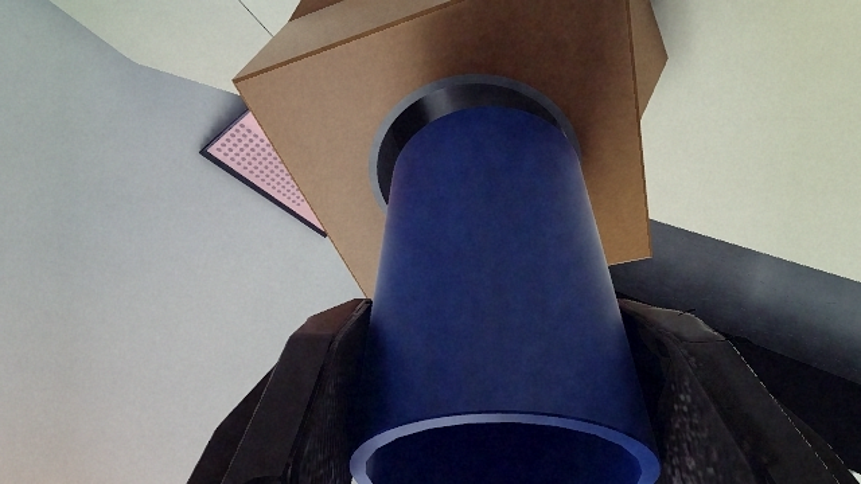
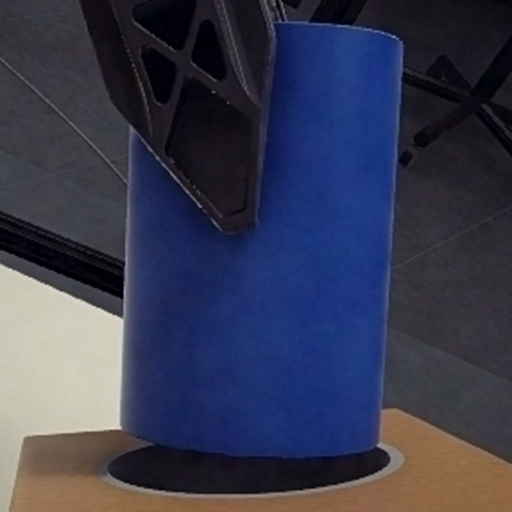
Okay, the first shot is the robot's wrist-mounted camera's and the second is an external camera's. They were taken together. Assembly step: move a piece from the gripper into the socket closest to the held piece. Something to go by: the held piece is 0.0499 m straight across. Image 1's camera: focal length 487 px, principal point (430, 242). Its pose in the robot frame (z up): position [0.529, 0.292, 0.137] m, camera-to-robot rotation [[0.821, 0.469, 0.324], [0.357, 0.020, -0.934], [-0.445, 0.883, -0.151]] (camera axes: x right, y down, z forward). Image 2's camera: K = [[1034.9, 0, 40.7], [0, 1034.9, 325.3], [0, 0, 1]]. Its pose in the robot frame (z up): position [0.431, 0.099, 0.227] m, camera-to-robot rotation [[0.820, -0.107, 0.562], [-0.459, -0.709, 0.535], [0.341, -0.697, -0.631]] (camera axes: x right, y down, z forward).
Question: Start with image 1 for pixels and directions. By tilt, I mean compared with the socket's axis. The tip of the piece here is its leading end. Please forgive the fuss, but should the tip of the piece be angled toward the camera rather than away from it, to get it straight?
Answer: No
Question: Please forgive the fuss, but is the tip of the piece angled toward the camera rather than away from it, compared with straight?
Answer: Yes
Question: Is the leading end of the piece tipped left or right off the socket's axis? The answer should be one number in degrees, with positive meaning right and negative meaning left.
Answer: -1
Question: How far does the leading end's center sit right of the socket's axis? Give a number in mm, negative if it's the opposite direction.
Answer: 3
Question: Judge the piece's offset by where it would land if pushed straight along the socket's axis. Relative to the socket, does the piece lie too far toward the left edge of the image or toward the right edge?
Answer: It lies too far toward the right edge.
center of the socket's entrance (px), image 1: (473, 177)
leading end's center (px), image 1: (484, 188)
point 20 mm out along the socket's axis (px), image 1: (472, 221)
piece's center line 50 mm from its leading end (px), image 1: (493, 351)
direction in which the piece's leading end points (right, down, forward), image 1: [0.04, -0.72, 0.69]
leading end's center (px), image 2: (246, 430)
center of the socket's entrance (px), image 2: (245, 460)
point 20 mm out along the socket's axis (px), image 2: (238, 358)
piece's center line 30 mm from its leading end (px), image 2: (253, 278)
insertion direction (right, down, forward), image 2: [0.08, 0.99, 0.08]
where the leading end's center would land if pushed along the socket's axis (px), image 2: (247, 456)
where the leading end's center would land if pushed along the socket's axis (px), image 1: (484, 178)
